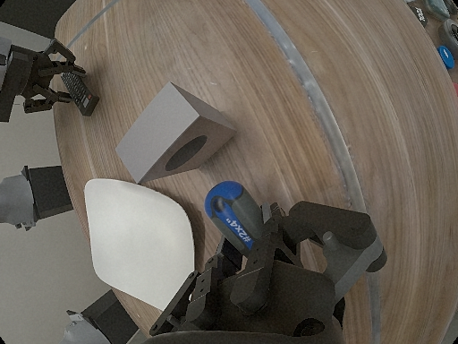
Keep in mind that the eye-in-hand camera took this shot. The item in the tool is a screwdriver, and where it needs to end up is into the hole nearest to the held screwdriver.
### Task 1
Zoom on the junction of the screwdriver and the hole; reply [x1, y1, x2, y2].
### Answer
[80, 90, 260, 270]
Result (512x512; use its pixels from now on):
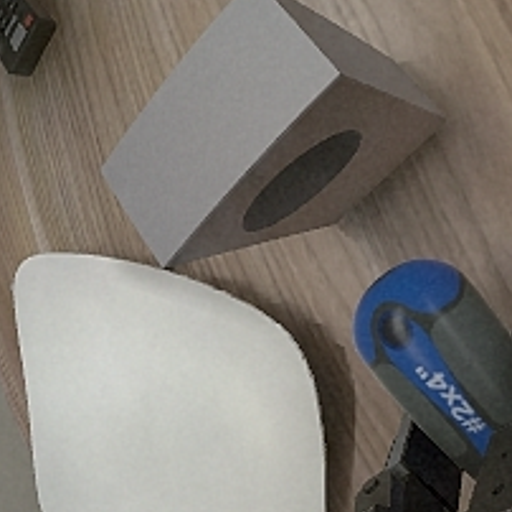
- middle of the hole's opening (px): (302, 182)
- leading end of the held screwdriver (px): (381, 276)
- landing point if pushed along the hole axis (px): (305, 183)
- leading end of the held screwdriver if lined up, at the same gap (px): (379, 276)
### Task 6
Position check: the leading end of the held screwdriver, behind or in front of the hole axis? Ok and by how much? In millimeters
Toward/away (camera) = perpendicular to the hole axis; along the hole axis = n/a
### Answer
Unclear from this view: probably between 6.0 mm in front and 5.0 mm behind. I'd look again from closer, or from another side.
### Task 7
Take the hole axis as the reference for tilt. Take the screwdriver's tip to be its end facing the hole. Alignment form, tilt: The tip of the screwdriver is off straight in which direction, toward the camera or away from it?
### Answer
The tip is off straight by 1.9° away from the camera.
